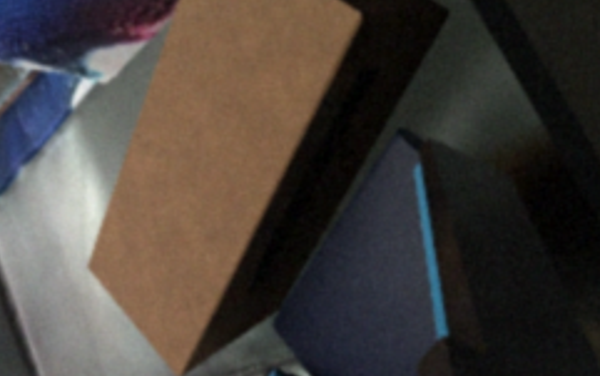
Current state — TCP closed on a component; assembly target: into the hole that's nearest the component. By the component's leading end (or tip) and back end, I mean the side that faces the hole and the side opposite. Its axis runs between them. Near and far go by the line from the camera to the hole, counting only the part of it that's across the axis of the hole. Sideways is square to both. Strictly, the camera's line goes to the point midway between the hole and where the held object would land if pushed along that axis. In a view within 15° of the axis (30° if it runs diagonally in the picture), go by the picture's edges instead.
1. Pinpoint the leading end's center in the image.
[329, 236]
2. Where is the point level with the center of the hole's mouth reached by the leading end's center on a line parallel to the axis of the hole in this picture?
[301, 211]
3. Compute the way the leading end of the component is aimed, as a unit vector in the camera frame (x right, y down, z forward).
[-0.59, -0.61, 0.53]
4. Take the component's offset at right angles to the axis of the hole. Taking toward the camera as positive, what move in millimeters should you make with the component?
7.4 mm
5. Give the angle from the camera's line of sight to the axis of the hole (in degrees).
72°
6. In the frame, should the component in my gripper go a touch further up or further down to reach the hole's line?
up
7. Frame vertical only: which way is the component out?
Toward the bottom
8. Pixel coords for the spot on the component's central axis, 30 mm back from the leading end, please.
[425, 343]
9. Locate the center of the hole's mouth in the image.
[303, 194]
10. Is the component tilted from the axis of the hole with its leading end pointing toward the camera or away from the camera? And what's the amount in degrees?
away, 5°
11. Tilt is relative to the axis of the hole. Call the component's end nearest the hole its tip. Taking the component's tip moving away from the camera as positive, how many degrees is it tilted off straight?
5°
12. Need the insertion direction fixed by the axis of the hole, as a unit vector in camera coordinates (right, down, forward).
[-0.69, -0.56, 0.45]
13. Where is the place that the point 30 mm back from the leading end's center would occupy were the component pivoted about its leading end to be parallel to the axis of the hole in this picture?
[437, 332]
